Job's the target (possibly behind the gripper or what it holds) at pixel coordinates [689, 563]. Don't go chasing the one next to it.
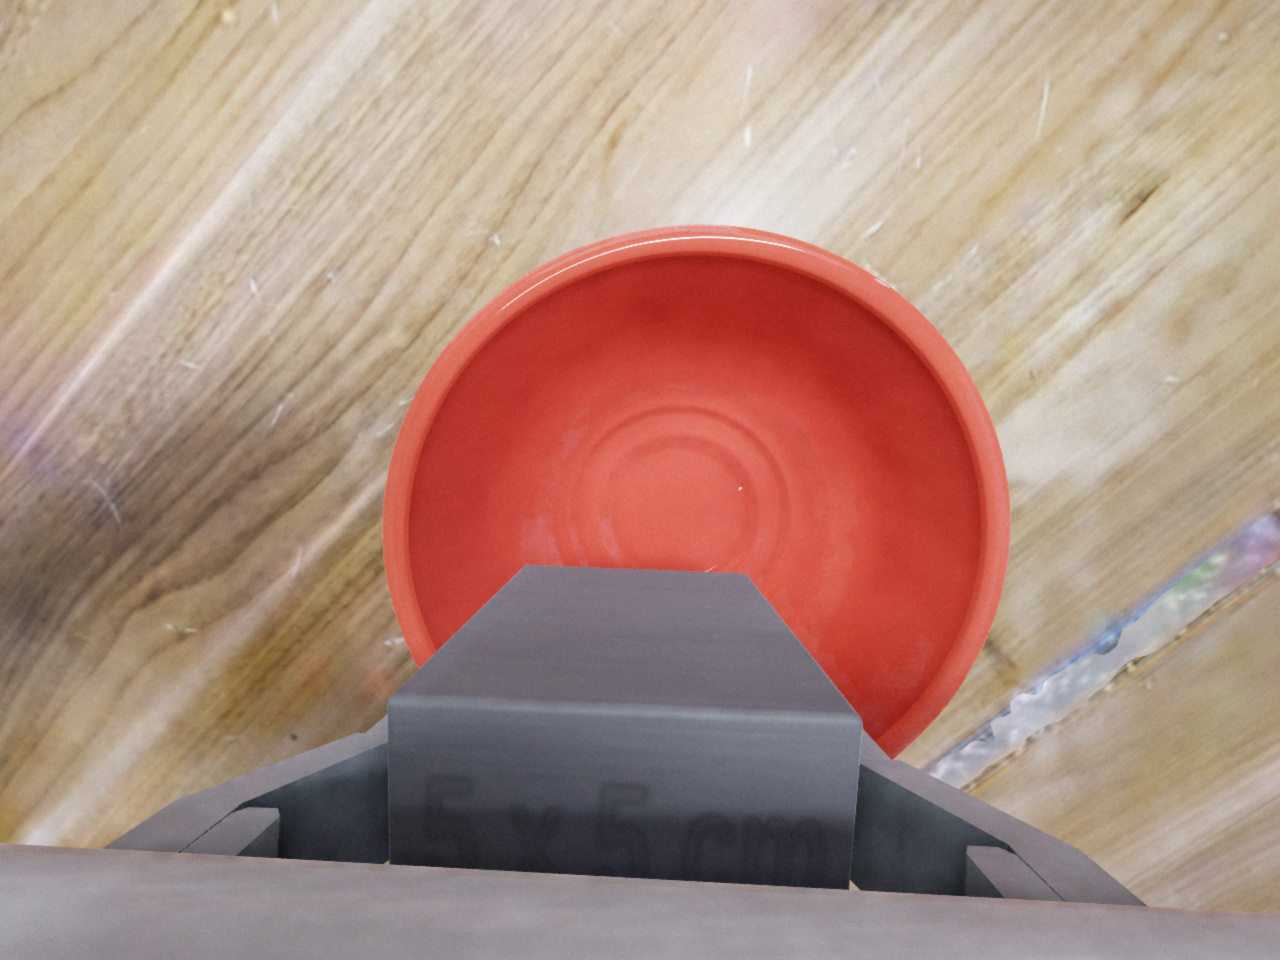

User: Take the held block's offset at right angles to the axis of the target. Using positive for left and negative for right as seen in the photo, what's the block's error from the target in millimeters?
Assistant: +15.8 mm
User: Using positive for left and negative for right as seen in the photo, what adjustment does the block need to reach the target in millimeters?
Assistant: -15.8 mm
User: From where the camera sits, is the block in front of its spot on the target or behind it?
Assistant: behind
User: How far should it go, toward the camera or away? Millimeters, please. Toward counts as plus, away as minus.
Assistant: +23.8 mm
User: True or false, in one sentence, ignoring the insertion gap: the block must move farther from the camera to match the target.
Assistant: False, it must not move farther from the camera.
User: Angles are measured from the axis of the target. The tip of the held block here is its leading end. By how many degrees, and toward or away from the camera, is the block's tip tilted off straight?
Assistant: 5 degrees, away from the camera.
